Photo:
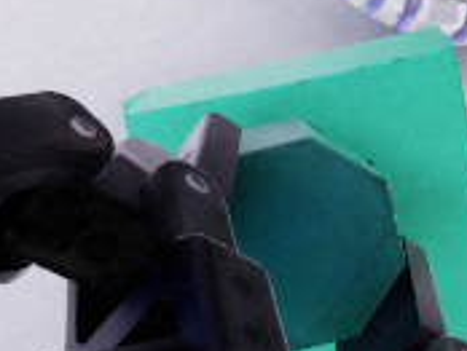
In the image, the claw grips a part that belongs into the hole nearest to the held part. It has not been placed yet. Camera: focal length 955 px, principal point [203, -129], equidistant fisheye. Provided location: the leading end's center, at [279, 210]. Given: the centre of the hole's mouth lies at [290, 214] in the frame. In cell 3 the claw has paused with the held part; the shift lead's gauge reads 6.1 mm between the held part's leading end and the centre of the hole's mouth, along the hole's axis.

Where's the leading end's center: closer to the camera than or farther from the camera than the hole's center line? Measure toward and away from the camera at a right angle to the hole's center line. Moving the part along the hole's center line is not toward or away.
Closer
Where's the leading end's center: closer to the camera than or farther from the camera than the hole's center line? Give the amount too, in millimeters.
Closer, 3 mm
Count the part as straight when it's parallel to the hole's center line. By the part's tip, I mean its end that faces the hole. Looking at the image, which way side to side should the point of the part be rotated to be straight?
Right
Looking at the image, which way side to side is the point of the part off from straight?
Left
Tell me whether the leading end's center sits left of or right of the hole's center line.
Left
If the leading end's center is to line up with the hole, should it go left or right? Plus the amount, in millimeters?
Right, 3 mm
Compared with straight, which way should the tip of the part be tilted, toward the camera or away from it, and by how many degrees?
Toward the camera, 8°
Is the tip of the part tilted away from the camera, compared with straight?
Yes
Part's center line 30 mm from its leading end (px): [288, 239]
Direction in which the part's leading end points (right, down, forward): [0.02, 0.16, 0.99]
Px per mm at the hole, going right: 4.5
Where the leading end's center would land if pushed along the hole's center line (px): [281, 201]
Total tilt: 10°
